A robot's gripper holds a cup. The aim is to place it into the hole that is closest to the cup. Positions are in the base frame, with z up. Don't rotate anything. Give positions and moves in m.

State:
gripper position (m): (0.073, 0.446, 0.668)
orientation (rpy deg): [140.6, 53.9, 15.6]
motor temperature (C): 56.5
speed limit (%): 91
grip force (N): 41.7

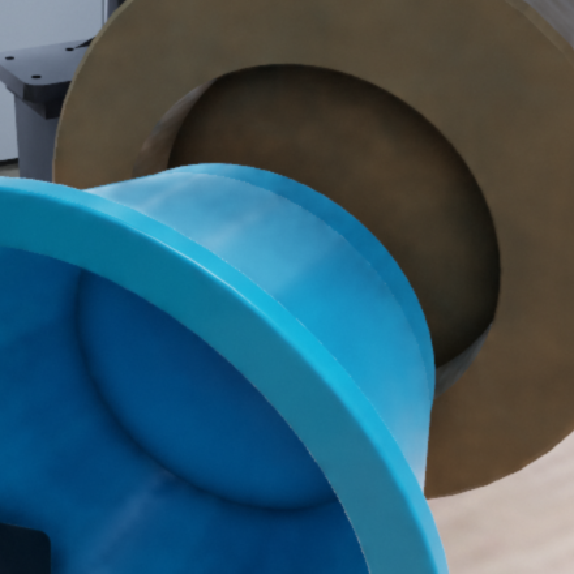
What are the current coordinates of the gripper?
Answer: (0.073, 0.446, 0.668)
